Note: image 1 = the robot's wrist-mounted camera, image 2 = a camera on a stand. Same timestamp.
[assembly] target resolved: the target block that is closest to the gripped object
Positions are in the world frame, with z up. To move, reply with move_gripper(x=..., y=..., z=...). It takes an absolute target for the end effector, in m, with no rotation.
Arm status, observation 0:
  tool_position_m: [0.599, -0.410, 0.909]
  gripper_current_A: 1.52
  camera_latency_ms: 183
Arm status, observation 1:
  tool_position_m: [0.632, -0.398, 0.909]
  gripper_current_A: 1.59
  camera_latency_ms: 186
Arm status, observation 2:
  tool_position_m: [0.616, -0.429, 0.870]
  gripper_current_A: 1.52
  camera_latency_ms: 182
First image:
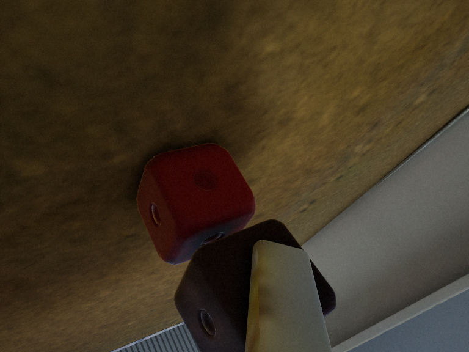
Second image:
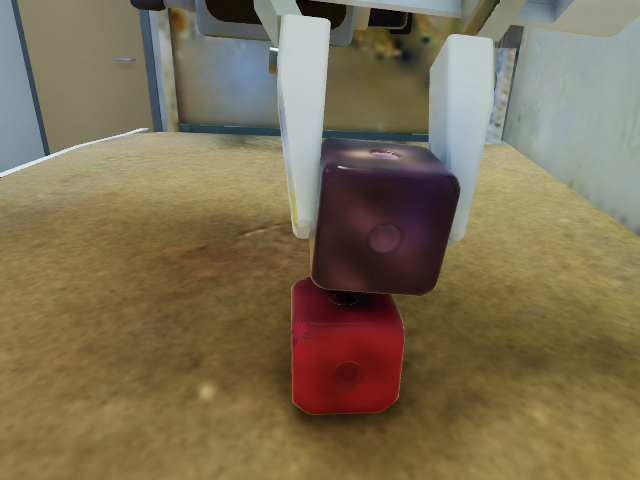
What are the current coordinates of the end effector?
[0.616, -0.429, 0.870]

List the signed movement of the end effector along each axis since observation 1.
[-0.016, -0.031, -0.039]

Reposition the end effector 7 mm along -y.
move_gripper(x=0.616, y=-0.436, z=0.870)
